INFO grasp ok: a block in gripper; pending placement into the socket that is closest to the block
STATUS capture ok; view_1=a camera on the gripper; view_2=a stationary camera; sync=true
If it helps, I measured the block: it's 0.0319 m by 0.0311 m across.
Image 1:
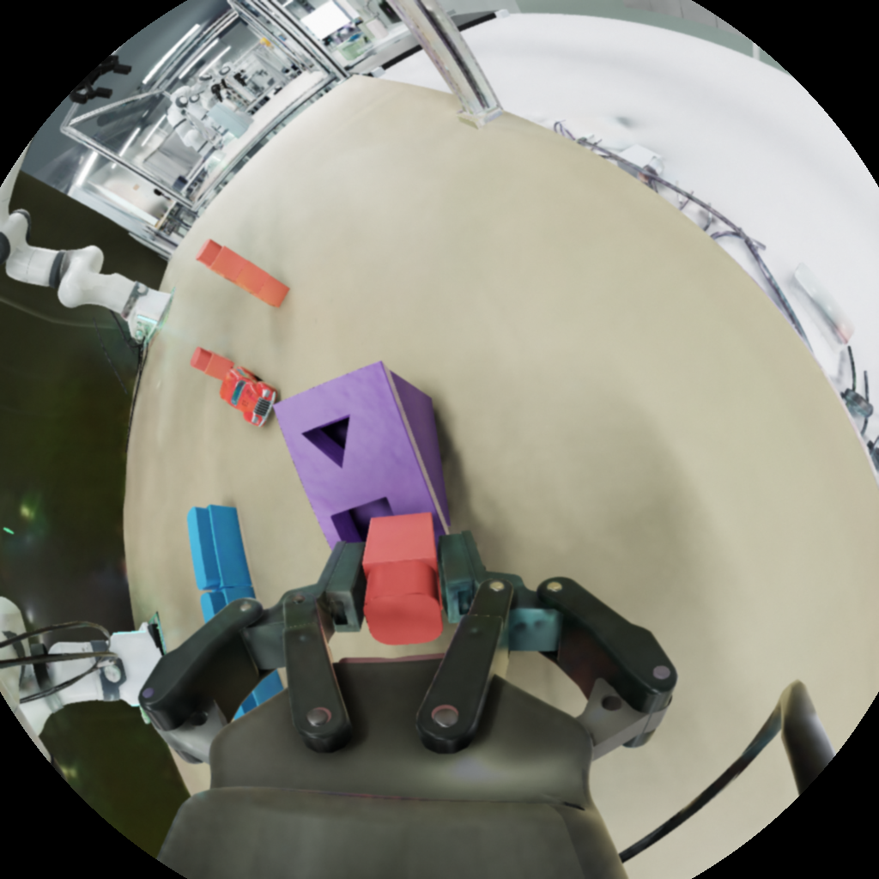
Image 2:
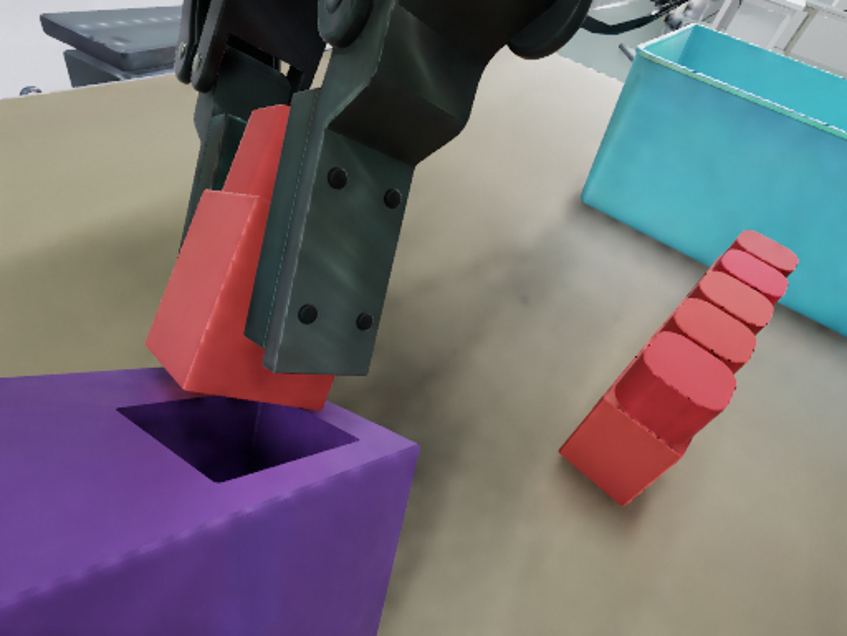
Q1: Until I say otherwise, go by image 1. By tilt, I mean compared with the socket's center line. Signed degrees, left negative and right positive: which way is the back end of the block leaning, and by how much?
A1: +3.5°
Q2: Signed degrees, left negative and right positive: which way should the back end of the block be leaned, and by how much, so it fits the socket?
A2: -3.5°
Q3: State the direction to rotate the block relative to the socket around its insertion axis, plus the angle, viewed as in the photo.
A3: counterclockwise, 14.1°
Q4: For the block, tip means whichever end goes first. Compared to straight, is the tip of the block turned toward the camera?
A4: Yes
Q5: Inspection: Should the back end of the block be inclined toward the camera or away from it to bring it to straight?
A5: The back end should be inclined 10.3° toward the camera.
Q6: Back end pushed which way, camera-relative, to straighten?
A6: Toward the camera.
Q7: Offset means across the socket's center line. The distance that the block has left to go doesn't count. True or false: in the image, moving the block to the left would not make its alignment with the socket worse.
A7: True
